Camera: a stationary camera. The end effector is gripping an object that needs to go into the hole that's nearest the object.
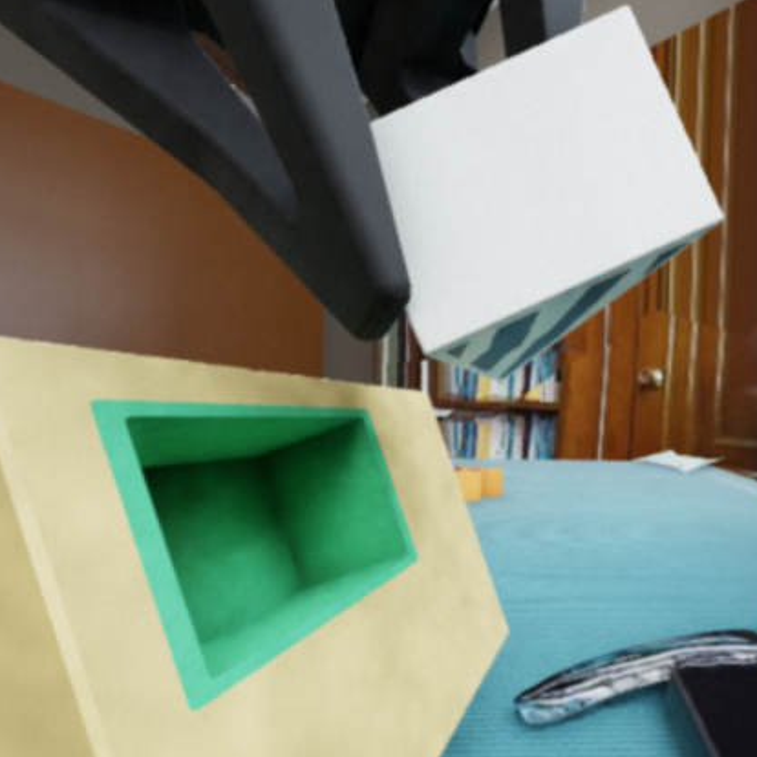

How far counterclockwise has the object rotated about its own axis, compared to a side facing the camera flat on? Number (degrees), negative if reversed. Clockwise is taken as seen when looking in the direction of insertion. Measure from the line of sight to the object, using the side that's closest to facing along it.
-23

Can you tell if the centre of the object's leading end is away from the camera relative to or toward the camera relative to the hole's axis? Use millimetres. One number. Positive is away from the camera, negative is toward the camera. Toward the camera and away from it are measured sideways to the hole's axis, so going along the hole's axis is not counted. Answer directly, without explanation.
14

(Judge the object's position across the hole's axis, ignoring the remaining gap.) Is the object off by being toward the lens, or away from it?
Away from the lens, 14 mm.

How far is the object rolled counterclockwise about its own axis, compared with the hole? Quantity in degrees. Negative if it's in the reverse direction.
2

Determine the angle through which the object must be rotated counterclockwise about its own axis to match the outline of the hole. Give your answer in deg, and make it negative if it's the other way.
-2

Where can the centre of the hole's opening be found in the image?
(310, 507)

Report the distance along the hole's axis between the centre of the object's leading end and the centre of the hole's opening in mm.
27 mm

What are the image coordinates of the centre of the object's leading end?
(437, 296)

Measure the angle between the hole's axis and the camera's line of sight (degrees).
51°

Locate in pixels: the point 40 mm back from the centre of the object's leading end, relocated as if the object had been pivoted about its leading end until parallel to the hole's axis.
(661, 210)

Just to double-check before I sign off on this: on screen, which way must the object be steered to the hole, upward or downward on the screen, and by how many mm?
Downward, 24 mm

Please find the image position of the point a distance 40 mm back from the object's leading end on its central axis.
(651, 198)

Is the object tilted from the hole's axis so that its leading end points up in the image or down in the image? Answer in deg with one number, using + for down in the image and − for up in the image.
4

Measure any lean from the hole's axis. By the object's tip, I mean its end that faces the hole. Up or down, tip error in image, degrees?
Down 4°

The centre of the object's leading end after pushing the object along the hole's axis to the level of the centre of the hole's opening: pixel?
(294, 351)

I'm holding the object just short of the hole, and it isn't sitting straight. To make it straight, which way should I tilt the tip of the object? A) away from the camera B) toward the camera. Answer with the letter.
A

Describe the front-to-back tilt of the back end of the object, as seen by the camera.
Leaning away from the camera
